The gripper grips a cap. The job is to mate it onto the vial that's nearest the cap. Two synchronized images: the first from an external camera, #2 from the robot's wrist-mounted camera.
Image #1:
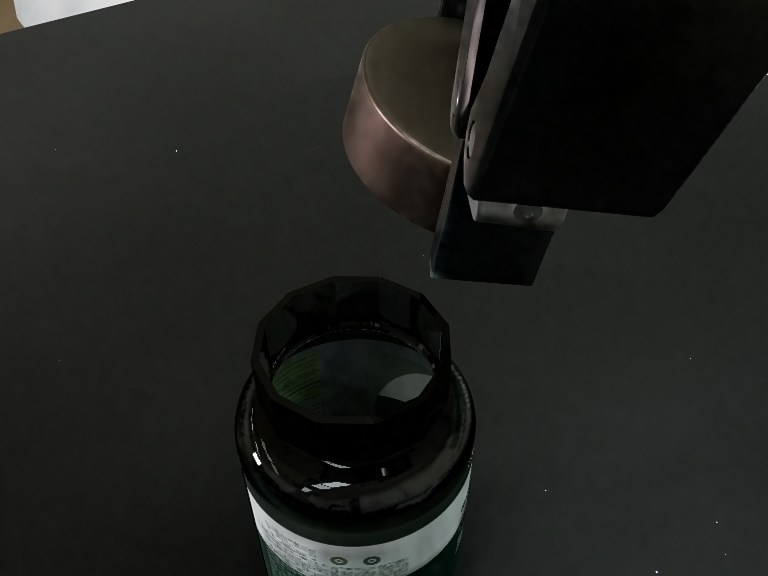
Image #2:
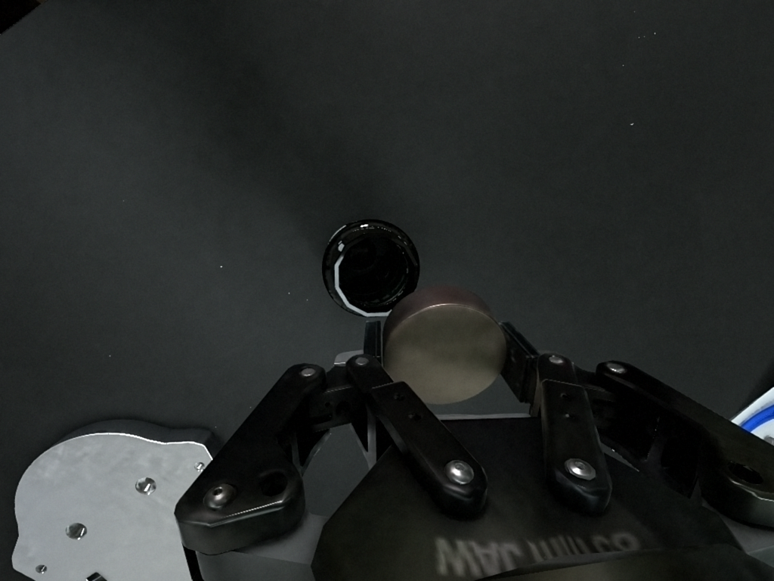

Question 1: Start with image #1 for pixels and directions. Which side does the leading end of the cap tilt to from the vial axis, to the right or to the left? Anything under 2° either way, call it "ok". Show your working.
Leading end at (457, 155)
10 mm back along its center line: (472, 121)
If it were straight, that would be at (460, 117)
The difference has a component of 12.7 px to the right
At about 4.56 px/mm, that's 12.7 / 4.56 = 2.8 mm
Its tail end leans asin(2.8 / 10) = 16° that way, so its leading end points to the left
Answer: Left
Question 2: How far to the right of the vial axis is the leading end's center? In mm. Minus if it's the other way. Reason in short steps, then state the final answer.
Leading end at (457, 155), vial at (351, 342)
Gap along the axis ≈ 36.0 mm
Pushed straight on, it lands at (448, 271)
Its miss has a component of 95.3 px to the right
Scale that way ≈ 3.99 px/mm
Offset = 95.3 / 3.99 = 23.9 mm
Answer: 23.9
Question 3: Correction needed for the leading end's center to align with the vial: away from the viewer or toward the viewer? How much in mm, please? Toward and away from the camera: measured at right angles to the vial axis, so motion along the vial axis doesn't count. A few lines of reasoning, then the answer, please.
Leading end at (457, 155), vial at (351, 342)
Gap along the axis ≈ 36.0 mm
Pushed straight on, it lands at (448, 271)
Its miss has a component of 72.8 px away from the viewer
Scale that way ≈ 2.82 px/mm
Offset = 72.8 / 2.82 = 25.8 mm
Answer: 25.8 mm toward
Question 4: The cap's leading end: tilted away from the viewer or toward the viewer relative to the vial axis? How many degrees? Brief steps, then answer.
Leading end at (457, 155)
10 mm back along its center line: (472, 121)
If it were straight, that would be at (460, 117)
The difference has a component of 2.7 px toward the viewer
At about 2.41 px/mm, that's 2.7 / 2.41 = 1.1 mm
Its tail end leans asin(1.1 / 10) = 6° that way, so its leading end points away from the viewer
Answer: 6° away
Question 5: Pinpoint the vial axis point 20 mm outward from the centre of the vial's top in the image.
(348, 281)
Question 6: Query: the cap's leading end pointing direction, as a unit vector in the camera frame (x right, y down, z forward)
[-0.27, 0.61, 0.75]
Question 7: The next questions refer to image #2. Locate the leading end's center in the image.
(438, 335)
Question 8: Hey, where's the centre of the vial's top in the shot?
(377, 275)
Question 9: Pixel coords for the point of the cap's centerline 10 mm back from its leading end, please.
(442, 347)
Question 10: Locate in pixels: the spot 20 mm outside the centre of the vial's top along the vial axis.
(381, 281)
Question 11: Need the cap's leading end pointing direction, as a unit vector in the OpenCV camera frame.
[-0.02, -0.46, 0.89]
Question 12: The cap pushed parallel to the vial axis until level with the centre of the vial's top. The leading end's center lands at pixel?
(420, 315)
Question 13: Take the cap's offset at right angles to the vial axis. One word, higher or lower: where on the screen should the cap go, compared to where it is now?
higher
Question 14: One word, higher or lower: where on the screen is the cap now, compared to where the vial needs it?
lower
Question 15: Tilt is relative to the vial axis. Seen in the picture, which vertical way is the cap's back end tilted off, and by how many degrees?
Down, 16°
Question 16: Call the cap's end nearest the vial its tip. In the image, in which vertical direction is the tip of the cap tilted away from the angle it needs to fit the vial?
Up
